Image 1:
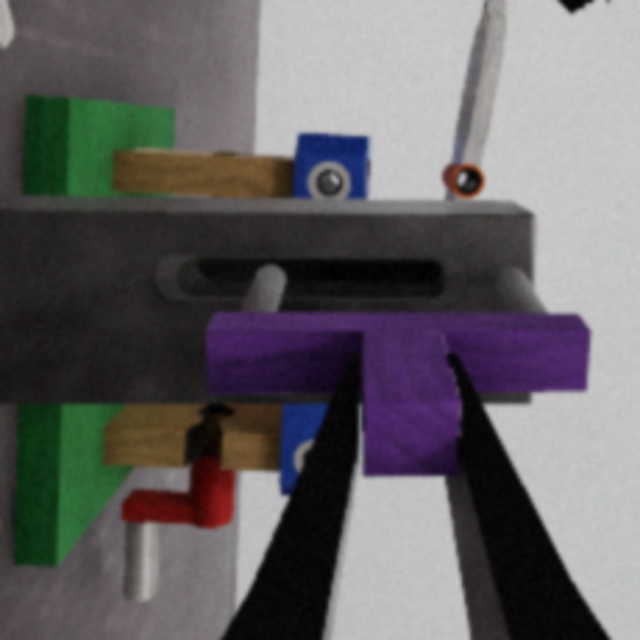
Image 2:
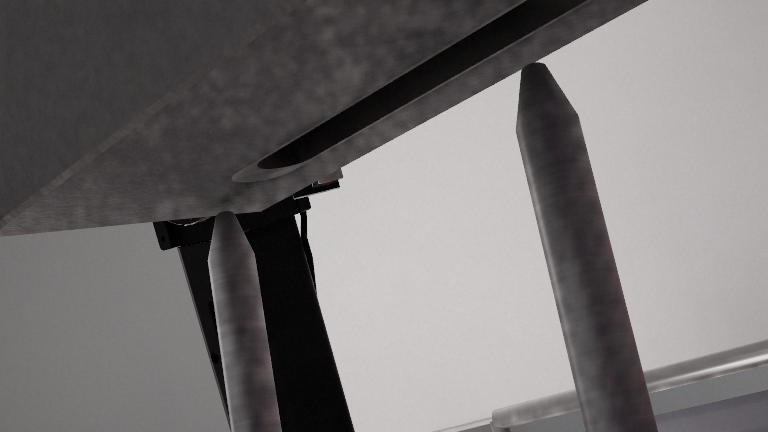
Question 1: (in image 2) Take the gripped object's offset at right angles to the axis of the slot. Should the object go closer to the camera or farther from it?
Closer
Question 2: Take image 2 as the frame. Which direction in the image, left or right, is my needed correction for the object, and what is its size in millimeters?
Right, 14.1 mm
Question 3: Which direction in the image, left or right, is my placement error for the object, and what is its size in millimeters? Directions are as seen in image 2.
Left, 14.1 mm
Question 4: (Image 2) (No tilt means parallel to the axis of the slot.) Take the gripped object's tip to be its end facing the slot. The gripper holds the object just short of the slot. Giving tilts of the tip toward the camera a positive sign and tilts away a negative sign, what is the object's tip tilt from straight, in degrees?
-5°
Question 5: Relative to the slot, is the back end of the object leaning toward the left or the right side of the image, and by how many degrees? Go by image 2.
Toward the left side, 7 degrees
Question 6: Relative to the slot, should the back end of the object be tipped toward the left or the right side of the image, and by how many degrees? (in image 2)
Toward the right side, 7 degrees
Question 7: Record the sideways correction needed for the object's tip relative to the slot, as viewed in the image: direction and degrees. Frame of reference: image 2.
Left, 7°
